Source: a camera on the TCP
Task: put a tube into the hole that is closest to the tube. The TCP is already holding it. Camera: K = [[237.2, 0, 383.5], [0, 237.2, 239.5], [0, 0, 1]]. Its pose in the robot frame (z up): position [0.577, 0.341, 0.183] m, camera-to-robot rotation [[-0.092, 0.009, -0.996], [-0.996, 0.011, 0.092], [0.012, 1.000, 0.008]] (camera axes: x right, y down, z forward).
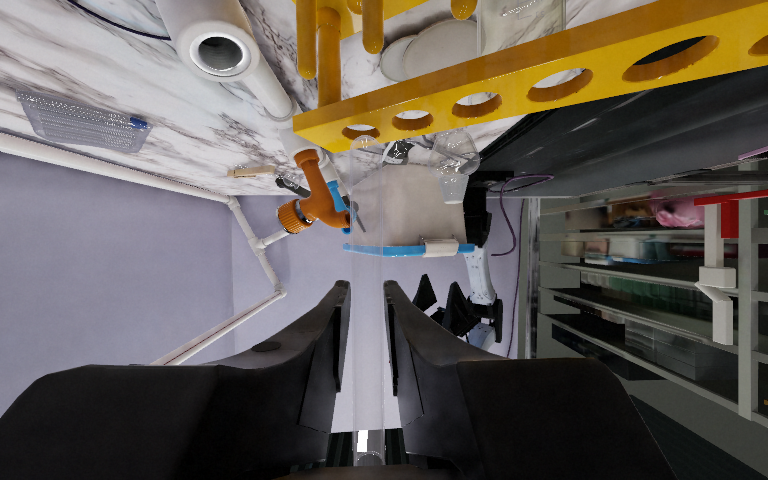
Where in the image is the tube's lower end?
(365, 136)
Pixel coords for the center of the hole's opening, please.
(360, 133)
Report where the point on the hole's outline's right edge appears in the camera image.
(379, 134)
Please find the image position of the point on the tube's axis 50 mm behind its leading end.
(366, 219)
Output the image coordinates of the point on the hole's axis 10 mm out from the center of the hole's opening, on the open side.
(361, 150)
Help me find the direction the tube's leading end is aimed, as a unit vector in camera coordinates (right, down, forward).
[-0.01, -1.00, 0.00]
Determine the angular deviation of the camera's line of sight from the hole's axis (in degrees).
66 degrees
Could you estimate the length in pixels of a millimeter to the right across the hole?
1.7
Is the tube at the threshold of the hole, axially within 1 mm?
Yes
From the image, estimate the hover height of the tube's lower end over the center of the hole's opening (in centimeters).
0.04 cm
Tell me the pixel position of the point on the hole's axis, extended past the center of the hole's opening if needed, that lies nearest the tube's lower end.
(360, 134)
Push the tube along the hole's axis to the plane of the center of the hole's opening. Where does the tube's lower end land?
(365, 136)
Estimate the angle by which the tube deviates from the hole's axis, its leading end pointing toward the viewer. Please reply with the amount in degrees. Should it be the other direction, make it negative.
0
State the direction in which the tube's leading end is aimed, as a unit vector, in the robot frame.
[-0.01, 0.00, -1.00]
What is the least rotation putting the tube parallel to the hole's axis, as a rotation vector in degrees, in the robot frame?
[0, 0, 0]
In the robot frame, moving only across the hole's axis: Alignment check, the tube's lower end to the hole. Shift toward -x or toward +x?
+x
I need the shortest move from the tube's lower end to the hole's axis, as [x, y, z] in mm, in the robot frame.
[3.7, 2.2, 0.0]
